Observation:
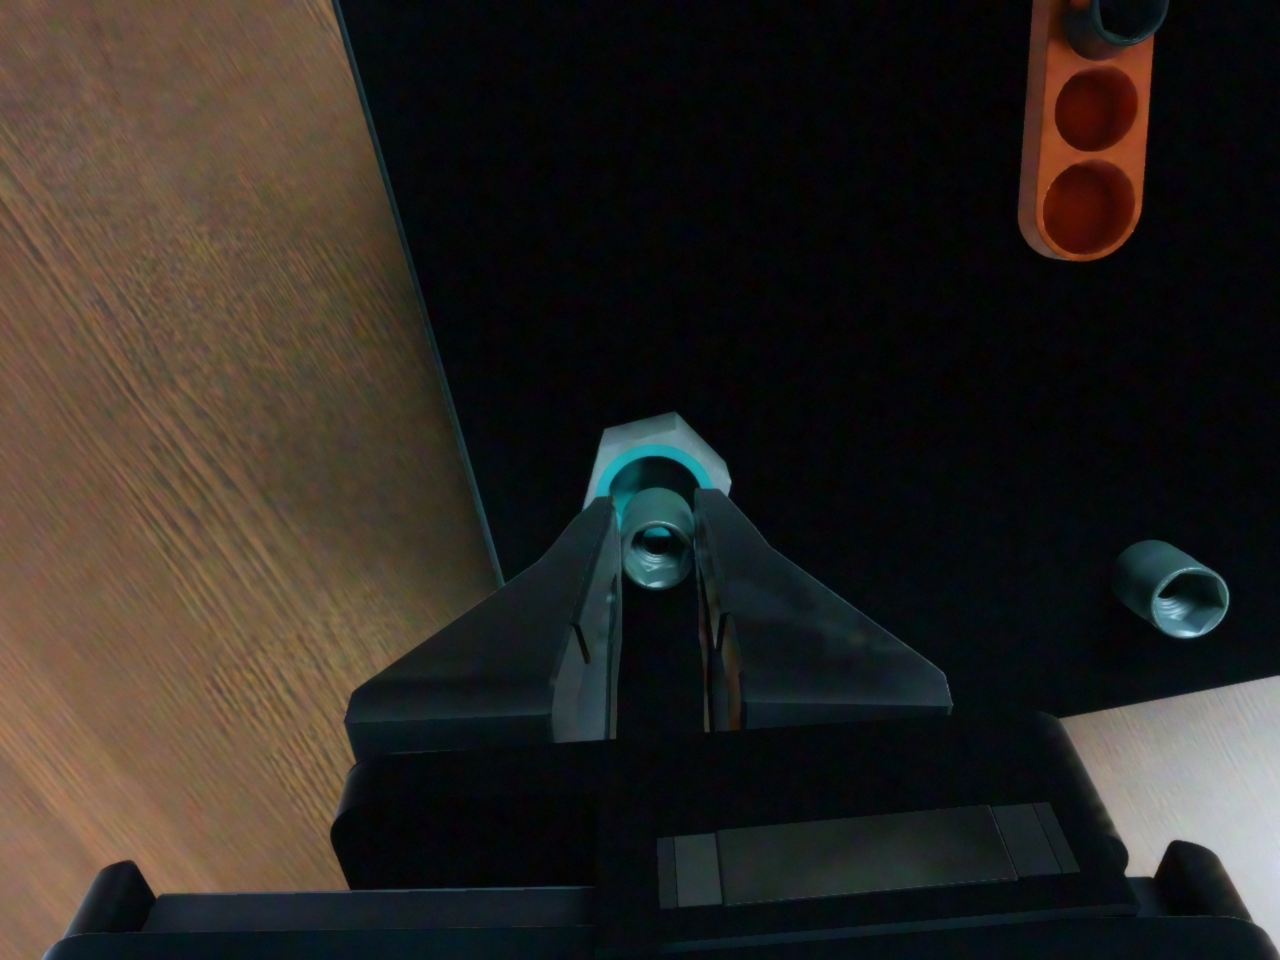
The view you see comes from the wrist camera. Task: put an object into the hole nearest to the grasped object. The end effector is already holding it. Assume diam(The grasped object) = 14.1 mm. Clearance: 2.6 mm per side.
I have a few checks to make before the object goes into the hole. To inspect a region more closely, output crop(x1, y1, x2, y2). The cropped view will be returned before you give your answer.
crop(500, 360, 750, 610)
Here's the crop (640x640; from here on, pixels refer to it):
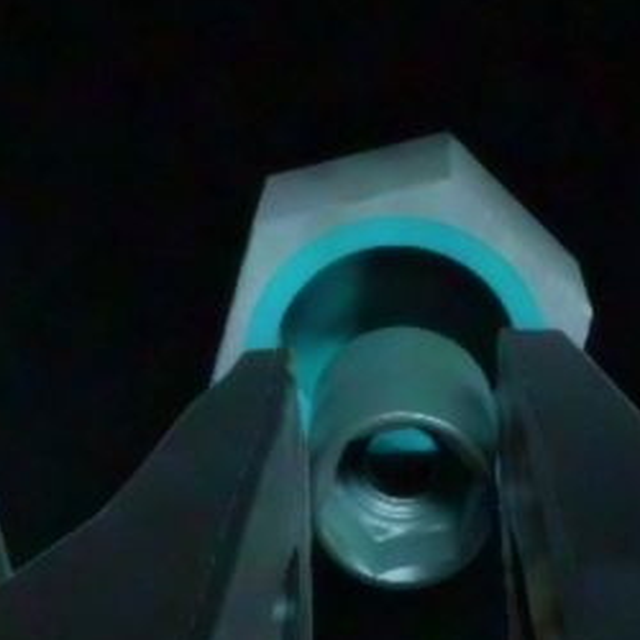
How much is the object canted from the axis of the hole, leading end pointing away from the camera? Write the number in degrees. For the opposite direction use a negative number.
-3
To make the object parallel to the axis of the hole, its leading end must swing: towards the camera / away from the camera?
Away
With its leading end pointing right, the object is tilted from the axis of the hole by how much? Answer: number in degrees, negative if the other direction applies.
-1
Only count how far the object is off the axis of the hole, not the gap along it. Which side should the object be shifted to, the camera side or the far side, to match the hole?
The camera side, 3 mm.
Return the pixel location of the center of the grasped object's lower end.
[401, 412]
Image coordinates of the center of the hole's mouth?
[396, 366]
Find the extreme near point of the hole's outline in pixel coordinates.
[399, 244]
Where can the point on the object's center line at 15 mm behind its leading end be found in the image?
[402, 483]
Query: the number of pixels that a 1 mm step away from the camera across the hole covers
12.5
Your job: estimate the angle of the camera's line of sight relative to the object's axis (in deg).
20 deg
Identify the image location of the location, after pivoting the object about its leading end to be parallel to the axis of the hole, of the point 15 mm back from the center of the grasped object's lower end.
[400, 474]
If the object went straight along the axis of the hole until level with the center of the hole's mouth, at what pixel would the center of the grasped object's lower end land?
[401, 406]
